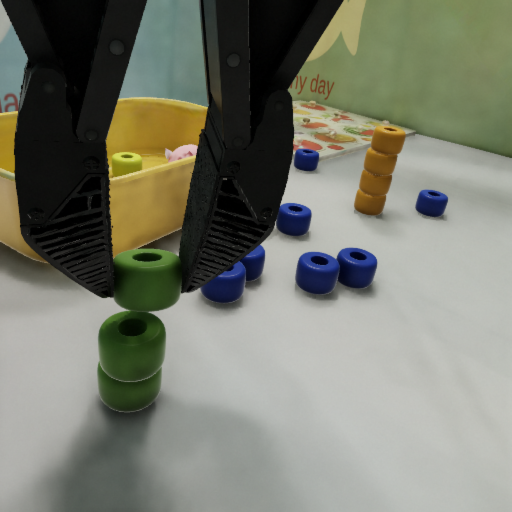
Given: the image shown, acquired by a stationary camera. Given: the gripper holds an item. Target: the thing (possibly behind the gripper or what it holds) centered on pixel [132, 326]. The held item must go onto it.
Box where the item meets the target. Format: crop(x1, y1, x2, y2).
crop(70, 190, 250, 370)
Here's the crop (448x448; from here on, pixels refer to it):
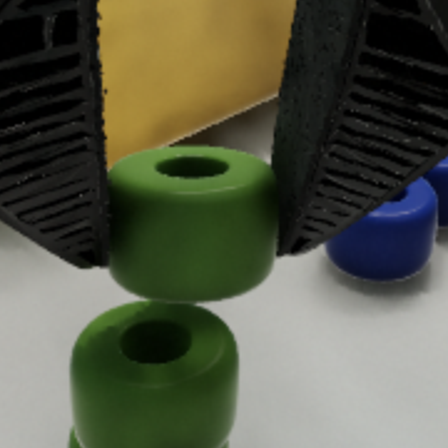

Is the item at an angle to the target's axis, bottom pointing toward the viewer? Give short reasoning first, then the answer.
If it were straight, the item would be seen about 55° from end-on
It's seen about 67° from end-on
Its tail end leans 67 - 55 = 12° away from the viewer, so its bottom points toward the viewer
=> yes

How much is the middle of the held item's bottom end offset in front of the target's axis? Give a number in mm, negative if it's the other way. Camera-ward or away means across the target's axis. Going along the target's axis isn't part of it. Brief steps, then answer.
Bottom at (192, 274), target at (155, 340)
Gap along the axis ≈ 10.6 mm
Pushed straight on, it lands at (191, 325)
Its miss has a component of 14.0 px away from the viewer
Scale that way ≈ 3.62 px/mm
Offset = 14.0 / 3.62 = 3.9 mm
=> -3.9
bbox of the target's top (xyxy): [75, 295, 232, 390]
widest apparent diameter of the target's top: 158 px
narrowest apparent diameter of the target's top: 94 px
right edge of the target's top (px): (235, 337)
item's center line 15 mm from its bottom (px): (192, 190)
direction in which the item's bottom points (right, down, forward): [-0.07, 0.95, 0.30]
